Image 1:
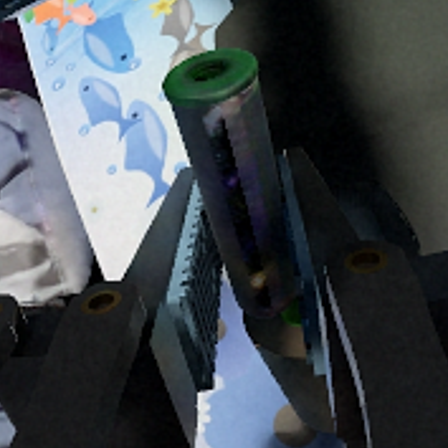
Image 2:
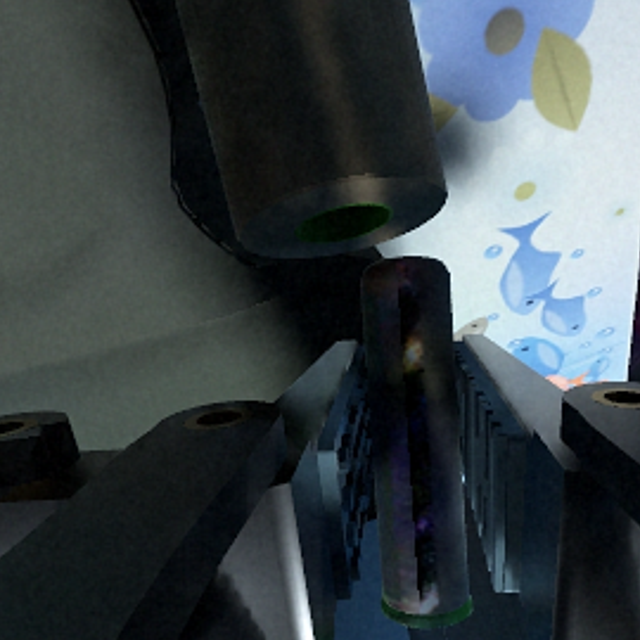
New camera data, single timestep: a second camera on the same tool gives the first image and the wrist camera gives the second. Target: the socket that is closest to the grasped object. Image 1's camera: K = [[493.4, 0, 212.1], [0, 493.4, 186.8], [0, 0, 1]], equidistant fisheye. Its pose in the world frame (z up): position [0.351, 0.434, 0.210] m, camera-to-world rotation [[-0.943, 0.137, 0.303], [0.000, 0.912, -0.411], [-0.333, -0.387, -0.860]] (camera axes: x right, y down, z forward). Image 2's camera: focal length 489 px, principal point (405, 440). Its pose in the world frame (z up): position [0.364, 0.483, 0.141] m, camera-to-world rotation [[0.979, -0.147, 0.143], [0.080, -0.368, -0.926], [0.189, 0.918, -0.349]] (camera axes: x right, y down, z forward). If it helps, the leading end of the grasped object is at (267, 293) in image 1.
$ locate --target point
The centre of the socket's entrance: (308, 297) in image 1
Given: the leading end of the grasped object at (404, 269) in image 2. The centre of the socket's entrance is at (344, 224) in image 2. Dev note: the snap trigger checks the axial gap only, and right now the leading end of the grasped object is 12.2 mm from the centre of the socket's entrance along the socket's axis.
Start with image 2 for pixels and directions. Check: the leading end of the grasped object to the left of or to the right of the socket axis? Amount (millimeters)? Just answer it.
Right, 10 mm
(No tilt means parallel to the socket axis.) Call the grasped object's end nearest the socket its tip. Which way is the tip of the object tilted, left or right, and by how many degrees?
Right, 10 degrees
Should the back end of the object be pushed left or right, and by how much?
Right, 10°
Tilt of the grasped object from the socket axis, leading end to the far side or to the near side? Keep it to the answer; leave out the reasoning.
Far side
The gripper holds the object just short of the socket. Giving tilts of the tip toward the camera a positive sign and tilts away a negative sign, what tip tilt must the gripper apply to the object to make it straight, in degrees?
+4°
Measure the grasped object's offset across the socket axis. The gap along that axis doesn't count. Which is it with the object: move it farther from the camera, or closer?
Move it farther from the camera, 5 mm.
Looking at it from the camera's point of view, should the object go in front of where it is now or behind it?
behind
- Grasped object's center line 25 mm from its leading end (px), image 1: (252, 232)
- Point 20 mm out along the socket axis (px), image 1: (290, 253)
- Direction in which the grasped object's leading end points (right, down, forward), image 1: [0.22, 0.75, 0.62]
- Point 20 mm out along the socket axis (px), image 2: (367, 322)
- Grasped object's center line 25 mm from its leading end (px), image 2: (411, 395)
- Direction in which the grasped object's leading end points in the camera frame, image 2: [-0.05, -1.00, -0.07]
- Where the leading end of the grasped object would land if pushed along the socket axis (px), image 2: (390, 205)
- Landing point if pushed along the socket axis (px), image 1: (279, 318)
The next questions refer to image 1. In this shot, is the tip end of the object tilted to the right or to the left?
It's tilted to the left.
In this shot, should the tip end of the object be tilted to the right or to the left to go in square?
It should be tilted to the right.
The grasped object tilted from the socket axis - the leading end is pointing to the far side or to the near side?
Far side
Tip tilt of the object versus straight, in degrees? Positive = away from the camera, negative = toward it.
+6°
